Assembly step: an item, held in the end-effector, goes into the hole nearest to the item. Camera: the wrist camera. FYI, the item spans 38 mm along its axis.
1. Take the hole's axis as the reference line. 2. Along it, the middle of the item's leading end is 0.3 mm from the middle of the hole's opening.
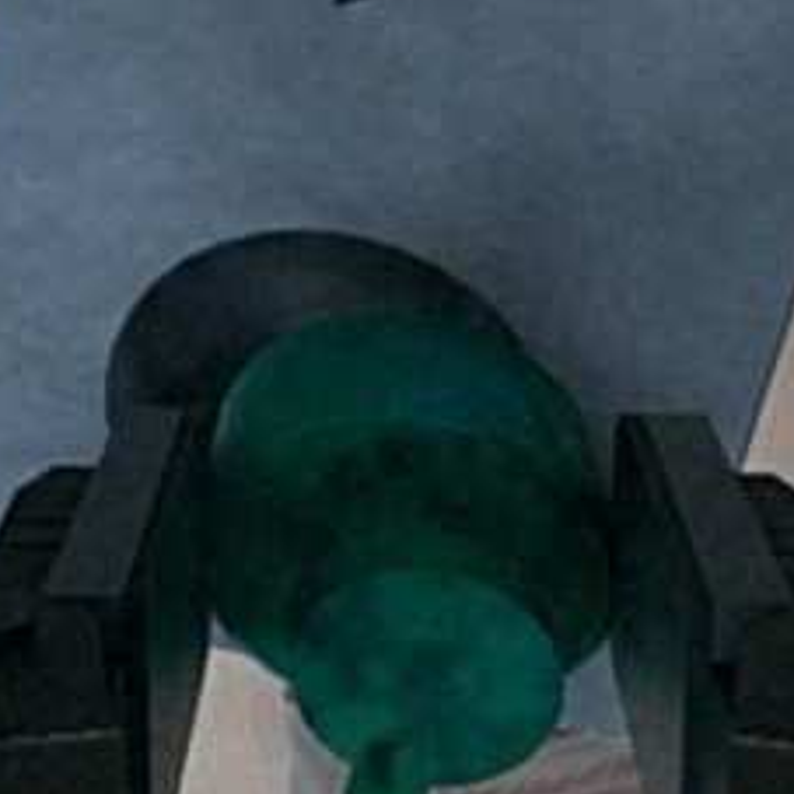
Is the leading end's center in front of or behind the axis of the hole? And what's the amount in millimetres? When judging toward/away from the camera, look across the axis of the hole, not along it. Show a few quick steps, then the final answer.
Leading end at [409, 466], hole at [328, 414]
Gap along the axis ≈ 0.3 mm
Pushed straight in, it lands at [409, 464]
Its miss has a component of 51.9 px away from the viewer
Scale that way ≈ 10.37 px/mm
Offset = 51.9 / 10.37 = 5.0 mm
Final answer: 5.0 mm behind
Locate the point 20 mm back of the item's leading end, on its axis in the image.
[417, 573]
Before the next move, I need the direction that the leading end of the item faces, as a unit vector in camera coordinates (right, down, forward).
[-0.01, -0.28, 0.96]
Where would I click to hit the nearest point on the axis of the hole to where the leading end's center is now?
[328, 415]
